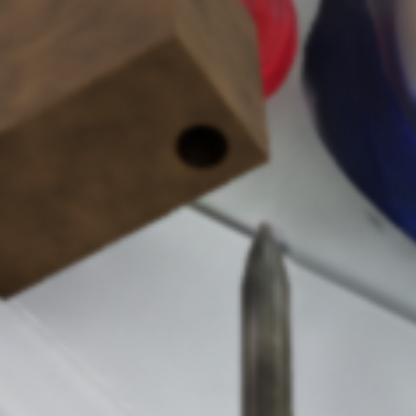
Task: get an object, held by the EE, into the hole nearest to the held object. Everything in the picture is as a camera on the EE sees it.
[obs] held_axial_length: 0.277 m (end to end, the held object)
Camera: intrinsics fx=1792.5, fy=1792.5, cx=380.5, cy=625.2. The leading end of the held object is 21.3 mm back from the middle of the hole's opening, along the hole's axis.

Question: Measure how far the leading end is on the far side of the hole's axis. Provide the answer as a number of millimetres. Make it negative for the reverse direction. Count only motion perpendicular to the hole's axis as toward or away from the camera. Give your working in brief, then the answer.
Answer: Leading end at (265, 225), hole at (202, 146)
Gap along the axis ≈ 21.3 mm
Pushed straight in, it lands at (255, 126)
Its miss has a component of 16.4 px closer to the camera
Scale that way ≈ 6.0 px/mm
Offset = 16.4 / 6.0 = 2.7 mm
=> -2.7
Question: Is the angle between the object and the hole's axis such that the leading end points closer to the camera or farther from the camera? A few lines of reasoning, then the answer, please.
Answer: If it were straight, the object would be seen about 39° from end-on
It's seen about 41° from end-on
Its rear end leans 41 - 39 = 2° farther from the camera, so its leading end points closer to the camera
=> Closer
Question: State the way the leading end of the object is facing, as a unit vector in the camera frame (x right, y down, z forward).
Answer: [-0.03, -0.81, 0.59]
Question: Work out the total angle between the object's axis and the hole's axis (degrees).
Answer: 5
